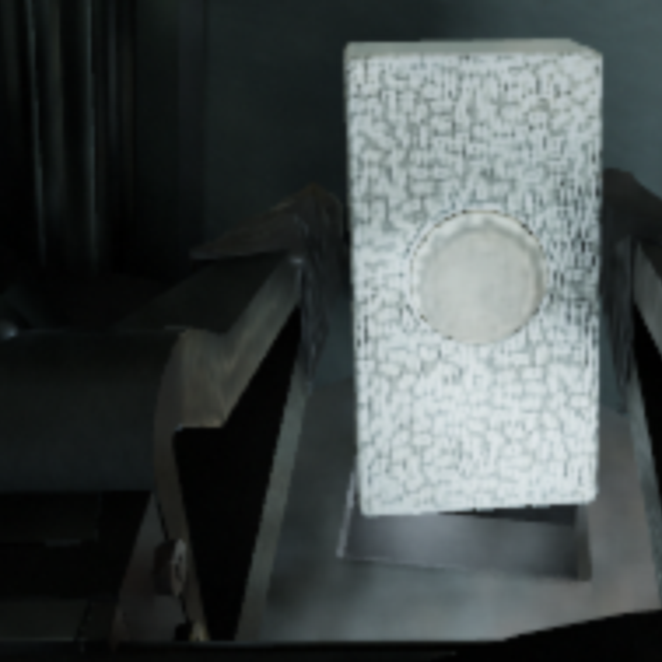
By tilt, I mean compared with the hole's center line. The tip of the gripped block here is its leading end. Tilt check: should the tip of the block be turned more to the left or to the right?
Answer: left

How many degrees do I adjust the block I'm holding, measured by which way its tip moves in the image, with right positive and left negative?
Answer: -7.0°

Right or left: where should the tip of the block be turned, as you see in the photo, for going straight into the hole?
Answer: left

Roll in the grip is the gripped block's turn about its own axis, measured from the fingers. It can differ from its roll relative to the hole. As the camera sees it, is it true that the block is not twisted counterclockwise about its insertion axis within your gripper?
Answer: No

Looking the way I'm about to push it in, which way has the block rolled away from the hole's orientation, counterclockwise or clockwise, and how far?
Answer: Counterclockwise, 8.0°.

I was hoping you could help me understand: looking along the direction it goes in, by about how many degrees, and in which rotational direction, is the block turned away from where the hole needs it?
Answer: 8.0° counterclockwise

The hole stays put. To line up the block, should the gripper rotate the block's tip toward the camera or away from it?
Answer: Rotate the tip 15.0° away from the camera.
